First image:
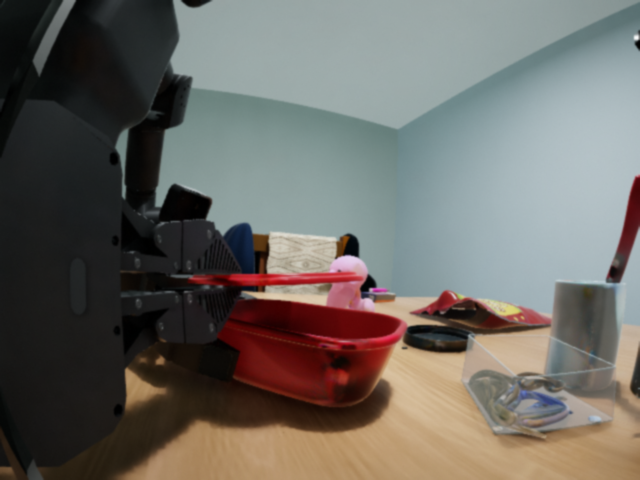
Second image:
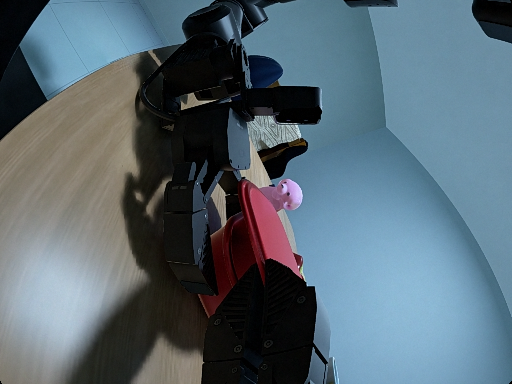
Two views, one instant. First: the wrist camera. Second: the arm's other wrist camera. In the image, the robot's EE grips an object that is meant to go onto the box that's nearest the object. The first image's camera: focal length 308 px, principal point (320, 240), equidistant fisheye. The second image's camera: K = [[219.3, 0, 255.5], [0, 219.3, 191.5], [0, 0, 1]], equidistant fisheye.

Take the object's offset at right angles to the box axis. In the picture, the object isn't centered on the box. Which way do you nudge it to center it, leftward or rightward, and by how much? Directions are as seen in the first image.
Rightward, 32.1 mm

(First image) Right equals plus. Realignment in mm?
32.1 mm

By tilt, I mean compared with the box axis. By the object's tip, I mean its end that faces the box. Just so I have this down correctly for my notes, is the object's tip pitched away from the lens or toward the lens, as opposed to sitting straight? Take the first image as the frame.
Toward

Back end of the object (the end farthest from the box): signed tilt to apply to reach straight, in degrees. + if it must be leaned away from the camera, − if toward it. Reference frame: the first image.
-3°

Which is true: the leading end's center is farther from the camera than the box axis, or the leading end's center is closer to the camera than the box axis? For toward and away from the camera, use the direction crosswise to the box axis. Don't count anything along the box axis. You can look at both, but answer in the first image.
farther

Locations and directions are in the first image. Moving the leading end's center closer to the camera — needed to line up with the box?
yes
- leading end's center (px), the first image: (267, 282)
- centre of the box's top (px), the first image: (304, 314)
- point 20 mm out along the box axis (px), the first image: (306, 290)
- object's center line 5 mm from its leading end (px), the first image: (267, 276)
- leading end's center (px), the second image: (276, 256)
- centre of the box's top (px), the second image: (265, 285)
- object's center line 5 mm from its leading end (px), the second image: (281, 254)
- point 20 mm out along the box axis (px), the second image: (283, 281)
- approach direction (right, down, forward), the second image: [-0.92, 0.31, 0.22]
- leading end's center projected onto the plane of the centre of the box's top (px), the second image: (253, 262)
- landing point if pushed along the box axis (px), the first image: (266, 310)

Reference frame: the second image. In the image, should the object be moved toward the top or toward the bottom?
Bottom

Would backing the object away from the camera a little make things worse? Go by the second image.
No

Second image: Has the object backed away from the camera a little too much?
No
